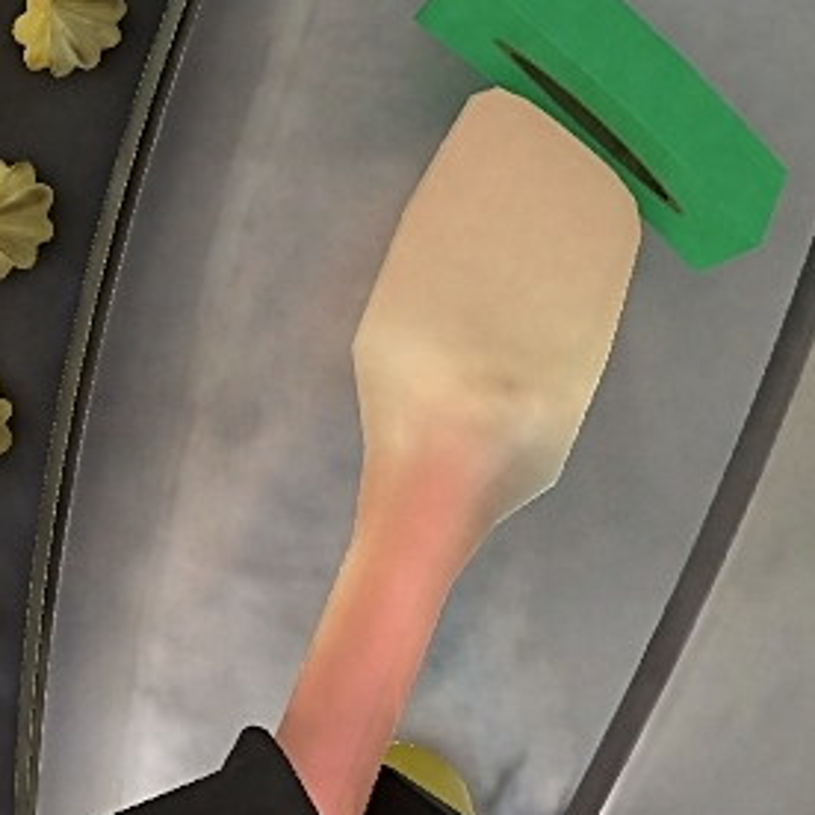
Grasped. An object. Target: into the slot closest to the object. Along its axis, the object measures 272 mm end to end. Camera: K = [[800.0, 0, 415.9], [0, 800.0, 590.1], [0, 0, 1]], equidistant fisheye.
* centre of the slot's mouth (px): x=593, y=126
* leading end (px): x=572, y=137
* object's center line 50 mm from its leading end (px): x=515, y=278
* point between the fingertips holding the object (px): x=302, y=781
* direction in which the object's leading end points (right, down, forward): [0.33, -0.88, 0.34]
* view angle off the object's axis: 36 degrees
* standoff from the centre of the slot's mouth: 3.9 mm
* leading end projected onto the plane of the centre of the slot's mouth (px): x=578, y=128
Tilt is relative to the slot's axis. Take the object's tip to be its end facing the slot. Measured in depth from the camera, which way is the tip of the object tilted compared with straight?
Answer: Away from the camera
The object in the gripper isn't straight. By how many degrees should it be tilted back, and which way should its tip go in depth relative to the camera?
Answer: 7°, tip toward the camera
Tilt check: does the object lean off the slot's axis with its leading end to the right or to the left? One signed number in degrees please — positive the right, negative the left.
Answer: -7
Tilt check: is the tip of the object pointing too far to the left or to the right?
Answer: left
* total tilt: 10 degrees
